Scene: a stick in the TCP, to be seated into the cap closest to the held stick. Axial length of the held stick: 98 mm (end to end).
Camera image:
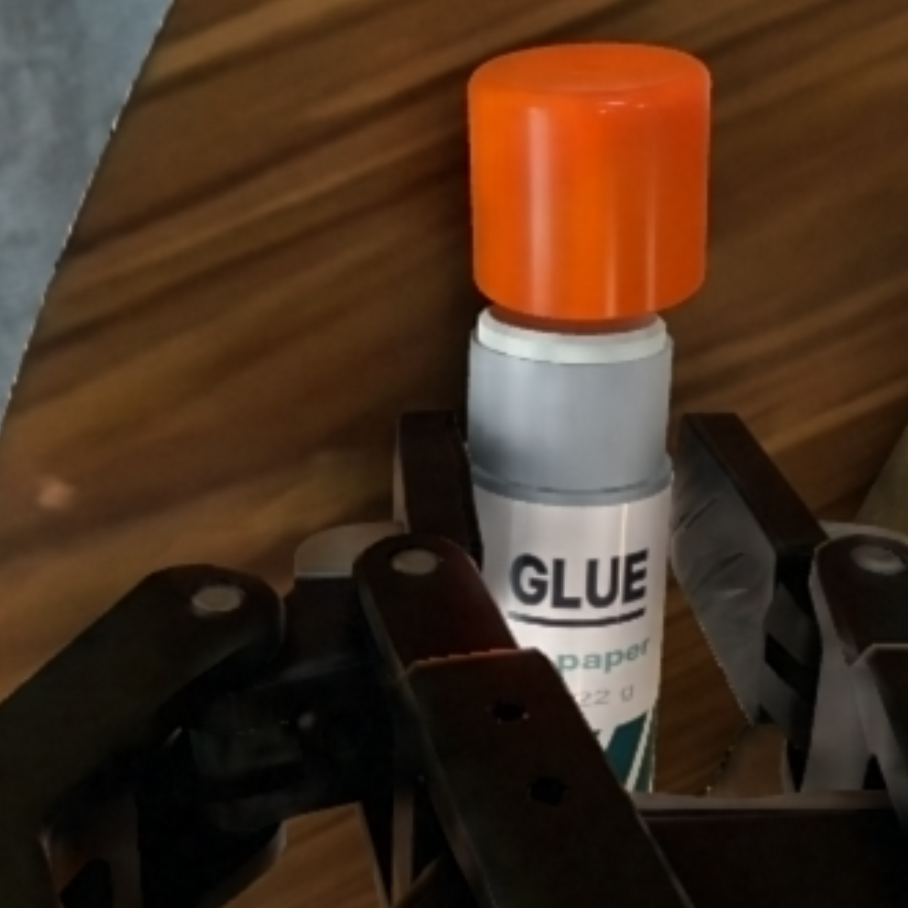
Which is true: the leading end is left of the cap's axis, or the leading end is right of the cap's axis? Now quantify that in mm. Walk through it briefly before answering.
Leading end at (571, 311), cap at (588, 274)
Gap along the axis ≈ 4.6 mm
Pushed straight in, it lands at (571, 276)
Its miss has a component of 17.3 px left
Scale that way ≈ 8.43 px/mm
Offset = 17.3 / 8.43 = 2.1 mm
Answer: 2.1 mm left

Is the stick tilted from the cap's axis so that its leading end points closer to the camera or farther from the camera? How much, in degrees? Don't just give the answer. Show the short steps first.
Leading end at (571, 311)
30 mm back along its center line: (562, 541)
If it were straight, that would be at (574, 523)
The difference has a component of 20.7 px closer to the camera
At about 4.24 px/mm, that's 20.7 / 4.24 = 4.9 mm
Its tail end leans asin(4.9 / 30) = 9° that way, so its leading end points farther from the camera
Answer: 9 deg farther

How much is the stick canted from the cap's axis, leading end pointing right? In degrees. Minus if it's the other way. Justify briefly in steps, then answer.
Leading end at (571, 311)
30 mm back along its center line: (562, 541)
If it were straight, that would be at (574, 523)
The difference has a component of 12.3 px left
At about 7.84 px/mm, that's 12.3 / 7.84 = 1.6 mm
Its tail end leans asin(1.6 / 30) = 3° that way, so its leading end points right
Answer: 3
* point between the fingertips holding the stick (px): (556, 479)
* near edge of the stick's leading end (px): (572, 335)
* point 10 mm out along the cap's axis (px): (589, 350)
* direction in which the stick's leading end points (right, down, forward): [0.01, -0.97, -0.26]
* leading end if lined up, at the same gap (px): (589, 309)
